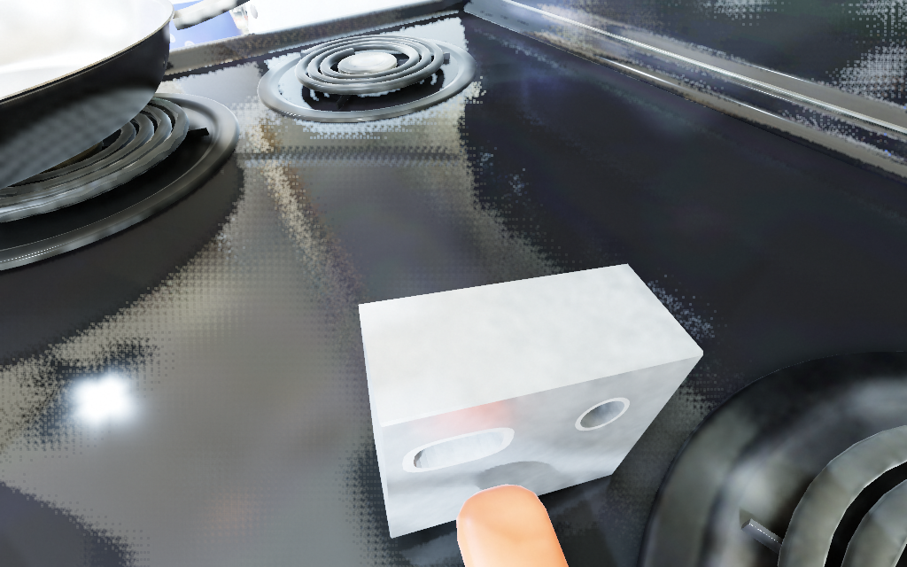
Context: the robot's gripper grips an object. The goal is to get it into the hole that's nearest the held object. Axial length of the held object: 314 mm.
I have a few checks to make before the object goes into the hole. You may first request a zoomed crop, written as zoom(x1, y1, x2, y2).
zoom(380, 317, 630, 567)
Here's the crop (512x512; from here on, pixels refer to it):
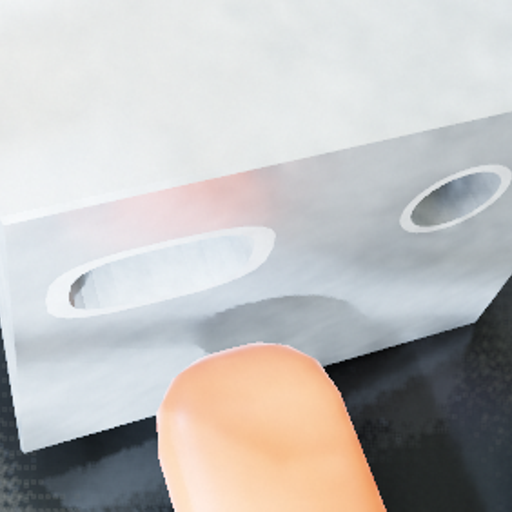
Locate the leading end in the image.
[227, 357]
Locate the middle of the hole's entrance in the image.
[163, 272]
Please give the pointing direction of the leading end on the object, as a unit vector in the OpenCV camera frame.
[-0.28, -0.66, 0.70]
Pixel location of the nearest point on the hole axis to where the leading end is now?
[185, 344]
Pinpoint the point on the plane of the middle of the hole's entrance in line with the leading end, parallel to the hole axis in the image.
[204, 289]
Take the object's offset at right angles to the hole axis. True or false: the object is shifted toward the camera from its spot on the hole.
False
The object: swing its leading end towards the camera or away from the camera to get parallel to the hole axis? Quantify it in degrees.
towards, 1 deg
